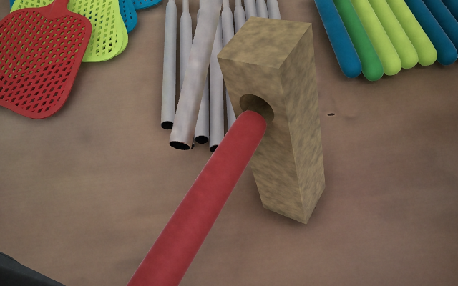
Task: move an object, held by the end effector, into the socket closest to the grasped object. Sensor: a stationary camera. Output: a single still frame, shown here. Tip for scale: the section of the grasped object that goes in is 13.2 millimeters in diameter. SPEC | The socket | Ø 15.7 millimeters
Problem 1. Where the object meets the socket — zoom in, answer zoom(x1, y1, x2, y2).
zoom(180, 40, 360, 220)
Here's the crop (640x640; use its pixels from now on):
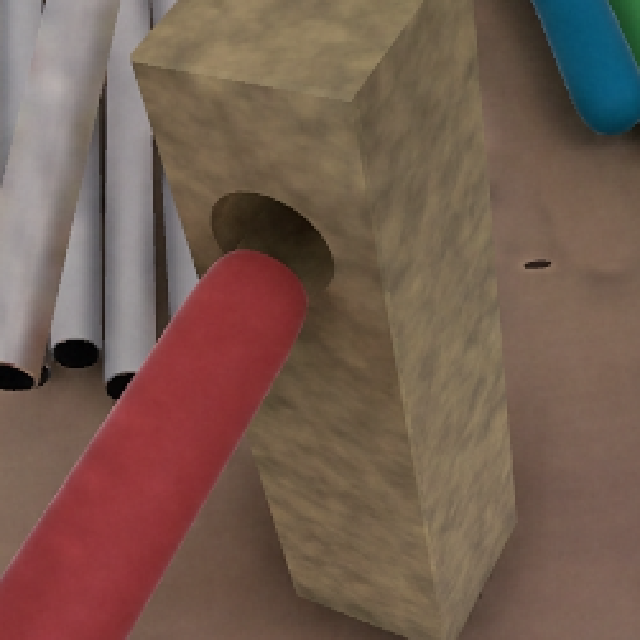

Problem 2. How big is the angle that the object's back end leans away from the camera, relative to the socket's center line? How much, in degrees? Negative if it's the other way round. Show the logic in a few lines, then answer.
Leading end at (264, 283)
30 mm back along its center line: (139, 485)
If it were straight, that would be at (126, 480)
The difference has a component of 3.3 px toward the camera
At about 3.87 px/mm, that's 3.3 / 3.87 = 0.9 mm
Its back end leans asin(0.9 / 30) = 2° that way, so its leading end points away from the camera
Answer: -2

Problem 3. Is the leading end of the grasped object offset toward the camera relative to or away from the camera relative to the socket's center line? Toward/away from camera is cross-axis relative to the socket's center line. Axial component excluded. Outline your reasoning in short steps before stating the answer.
Leading end at (264, 283), socket at (271, 245)
Gap along the axis ≈ 1.2 mm
Pushed straight in, it lands at (269, 276)
Its miss has a component of 26.4 px away from the camera
Scale that way ≈ 5.02 px/mm
Offset = 26.4 / 5.02 = 5.3 mm
Answer: Away

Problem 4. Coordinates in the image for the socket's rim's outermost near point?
(295, 210)

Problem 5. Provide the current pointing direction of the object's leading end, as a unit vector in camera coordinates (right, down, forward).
[0.46, -0.73, 0.50]

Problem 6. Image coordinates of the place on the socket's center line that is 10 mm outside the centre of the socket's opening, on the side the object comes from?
(227, 307)

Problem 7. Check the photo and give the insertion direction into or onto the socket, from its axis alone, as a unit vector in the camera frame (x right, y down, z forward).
[0.51, -0.71, 0.48]

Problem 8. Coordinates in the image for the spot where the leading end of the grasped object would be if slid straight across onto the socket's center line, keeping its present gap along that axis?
(266, 252)

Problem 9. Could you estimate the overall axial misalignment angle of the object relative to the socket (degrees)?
3 degrees
